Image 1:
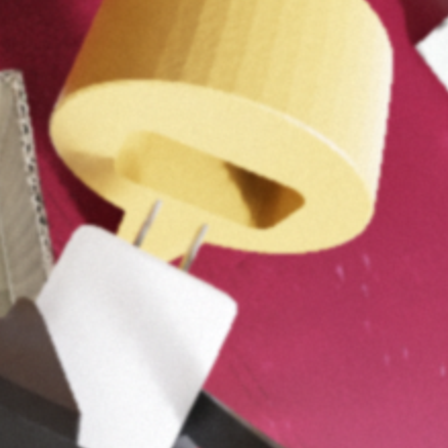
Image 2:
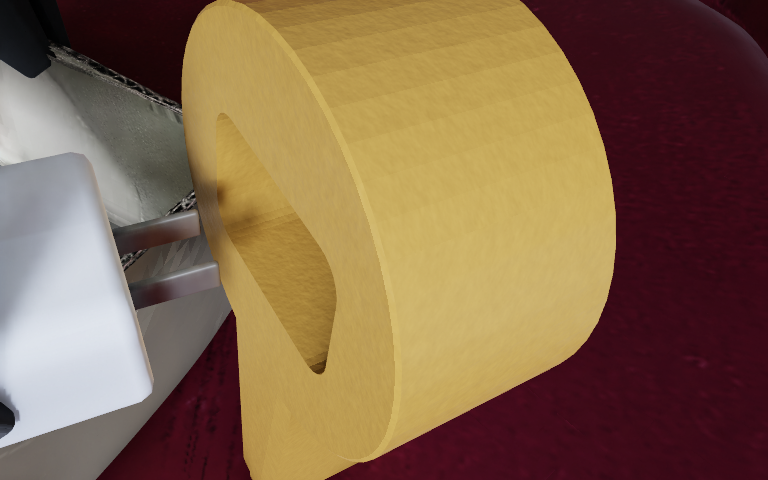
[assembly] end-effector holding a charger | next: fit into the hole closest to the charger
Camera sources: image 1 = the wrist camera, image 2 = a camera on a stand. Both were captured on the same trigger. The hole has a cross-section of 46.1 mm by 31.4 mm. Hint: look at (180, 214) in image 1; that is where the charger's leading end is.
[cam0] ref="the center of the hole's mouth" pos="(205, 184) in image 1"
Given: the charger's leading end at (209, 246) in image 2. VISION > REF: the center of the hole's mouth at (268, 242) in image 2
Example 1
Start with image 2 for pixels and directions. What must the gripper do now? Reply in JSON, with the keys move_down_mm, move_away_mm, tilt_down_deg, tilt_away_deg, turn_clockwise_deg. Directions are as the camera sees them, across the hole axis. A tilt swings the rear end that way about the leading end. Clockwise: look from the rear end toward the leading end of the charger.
{"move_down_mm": 2.6, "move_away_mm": -2.6, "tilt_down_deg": 3, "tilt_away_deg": -7, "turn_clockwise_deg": 0}

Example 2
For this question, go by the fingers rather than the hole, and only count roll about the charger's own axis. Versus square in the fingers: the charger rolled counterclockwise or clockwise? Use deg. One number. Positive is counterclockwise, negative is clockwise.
12
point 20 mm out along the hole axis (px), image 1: (182, 258)
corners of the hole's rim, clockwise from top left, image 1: (132, 123), (315, 197), (263, 233), (108, 172)
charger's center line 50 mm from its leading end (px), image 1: (84, 402)
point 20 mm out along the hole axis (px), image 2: (159, 278)
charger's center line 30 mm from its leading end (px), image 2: (27, 294)
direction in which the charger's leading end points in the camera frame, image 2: [0.90, -0.26, 0.34]
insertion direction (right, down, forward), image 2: [0.84, -0.30, 0.46]
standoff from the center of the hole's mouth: 9.6 mm
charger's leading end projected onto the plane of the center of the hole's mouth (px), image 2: (259, 230)
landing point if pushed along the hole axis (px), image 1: (192, 179)

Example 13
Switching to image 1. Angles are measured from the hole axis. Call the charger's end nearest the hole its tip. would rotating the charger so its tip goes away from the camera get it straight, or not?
yes

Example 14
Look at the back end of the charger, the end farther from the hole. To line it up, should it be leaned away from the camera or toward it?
Toward it
